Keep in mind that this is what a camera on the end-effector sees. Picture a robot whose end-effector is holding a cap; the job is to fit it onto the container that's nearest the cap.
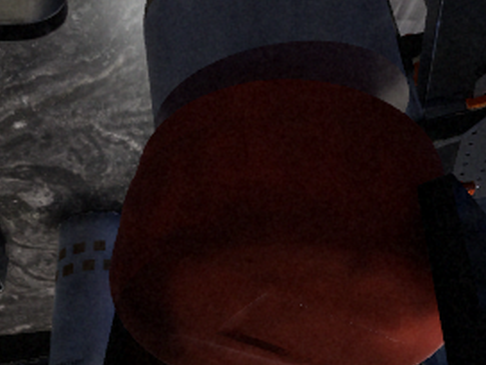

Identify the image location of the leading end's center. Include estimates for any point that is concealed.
(290, 192)
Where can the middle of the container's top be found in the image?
(284, 123)
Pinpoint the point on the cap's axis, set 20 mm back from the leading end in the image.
(288, 266)
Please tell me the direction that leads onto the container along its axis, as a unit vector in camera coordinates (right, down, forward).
[-0.14, -0.81, 0.56]
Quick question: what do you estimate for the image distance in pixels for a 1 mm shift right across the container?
3.9
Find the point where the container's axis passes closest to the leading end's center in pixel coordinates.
(295, 191)
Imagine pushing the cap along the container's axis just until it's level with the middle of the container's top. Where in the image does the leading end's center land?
(279, 123)
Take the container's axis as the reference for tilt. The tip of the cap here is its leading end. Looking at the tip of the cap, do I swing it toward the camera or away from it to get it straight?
Toward
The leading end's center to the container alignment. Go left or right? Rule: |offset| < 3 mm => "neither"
neither
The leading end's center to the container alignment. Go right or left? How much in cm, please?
0.13 cm right
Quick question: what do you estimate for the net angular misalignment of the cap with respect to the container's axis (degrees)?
17
